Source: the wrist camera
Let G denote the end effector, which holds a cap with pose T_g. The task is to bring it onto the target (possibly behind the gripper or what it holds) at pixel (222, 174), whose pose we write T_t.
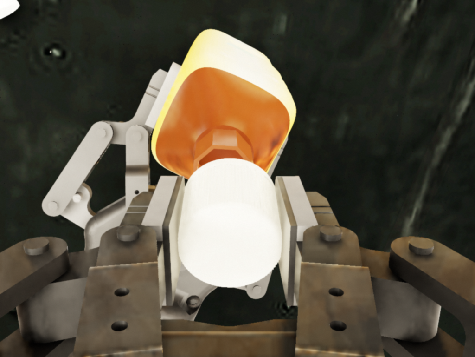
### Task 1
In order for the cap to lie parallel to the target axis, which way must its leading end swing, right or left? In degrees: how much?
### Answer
0.5° left
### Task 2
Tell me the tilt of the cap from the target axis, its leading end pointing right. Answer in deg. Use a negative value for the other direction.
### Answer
0.5
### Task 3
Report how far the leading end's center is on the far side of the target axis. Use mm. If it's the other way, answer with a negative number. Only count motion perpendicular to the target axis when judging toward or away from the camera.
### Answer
-2.3
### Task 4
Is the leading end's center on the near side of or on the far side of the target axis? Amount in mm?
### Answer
2.3 mm to the near side
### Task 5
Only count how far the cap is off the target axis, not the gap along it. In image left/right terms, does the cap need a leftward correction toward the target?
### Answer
Yes
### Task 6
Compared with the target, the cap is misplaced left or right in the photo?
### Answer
Right
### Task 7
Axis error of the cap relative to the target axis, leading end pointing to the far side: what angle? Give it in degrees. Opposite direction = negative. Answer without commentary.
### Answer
-9.1
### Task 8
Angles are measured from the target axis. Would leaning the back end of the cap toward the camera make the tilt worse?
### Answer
No
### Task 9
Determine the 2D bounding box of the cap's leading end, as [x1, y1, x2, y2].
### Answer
[183, 158, 276, 236]
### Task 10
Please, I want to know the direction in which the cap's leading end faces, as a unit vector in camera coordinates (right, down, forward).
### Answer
[-0.02, -0.50, 0.87]
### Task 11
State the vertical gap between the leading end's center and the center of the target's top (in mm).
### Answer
28.3
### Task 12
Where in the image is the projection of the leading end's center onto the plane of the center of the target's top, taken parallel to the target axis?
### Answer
(229,168)
